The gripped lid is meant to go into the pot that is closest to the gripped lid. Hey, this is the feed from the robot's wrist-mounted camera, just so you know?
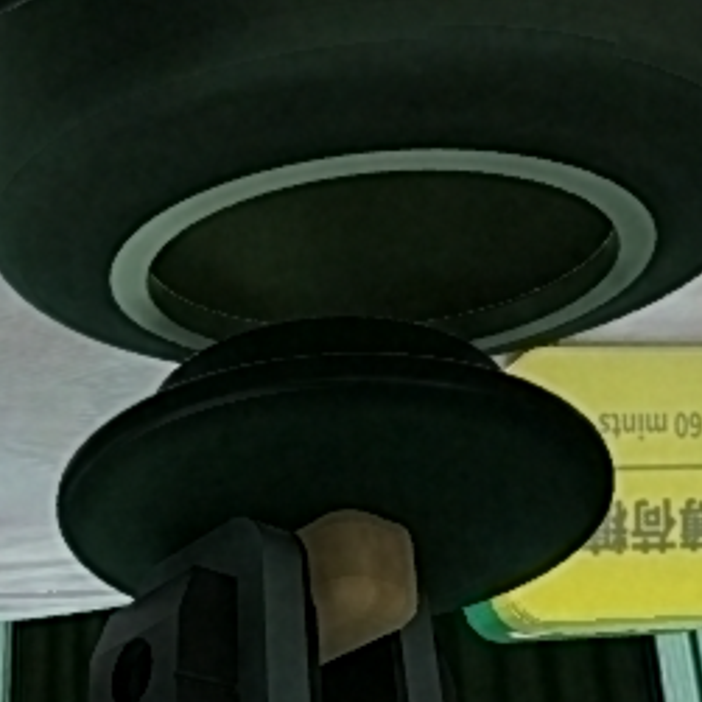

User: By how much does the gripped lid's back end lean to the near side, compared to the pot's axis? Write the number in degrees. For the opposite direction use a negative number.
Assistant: +15

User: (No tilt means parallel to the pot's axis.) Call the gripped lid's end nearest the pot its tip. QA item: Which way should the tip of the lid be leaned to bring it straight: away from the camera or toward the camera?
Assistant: The tip should be leaned 15° toward the camera.

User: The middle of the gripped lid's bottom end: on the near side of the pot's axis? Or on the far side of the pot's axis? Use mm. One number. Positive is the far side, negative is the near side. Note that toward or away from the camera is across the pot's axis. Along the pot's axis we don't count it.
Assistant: +14.1

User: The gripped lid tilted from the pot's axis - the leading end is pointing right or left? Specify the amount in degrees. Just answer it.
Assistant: 0°
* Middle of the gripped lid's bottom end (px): (332, 419)
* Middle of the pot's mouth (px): (383, 280)
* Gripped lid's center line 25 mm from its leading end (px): (345, 630)
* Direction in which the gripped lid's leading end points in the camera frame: [-0.06, -0.79, 0.61]
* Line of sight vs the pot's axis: 68°
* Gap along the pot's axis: 11.0 mm
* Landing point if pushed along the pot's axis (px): (325, 330)
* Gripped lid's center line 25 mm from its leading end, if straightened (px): (348, 644)
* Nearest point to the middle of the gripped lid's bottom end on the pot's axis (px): (392, 377)
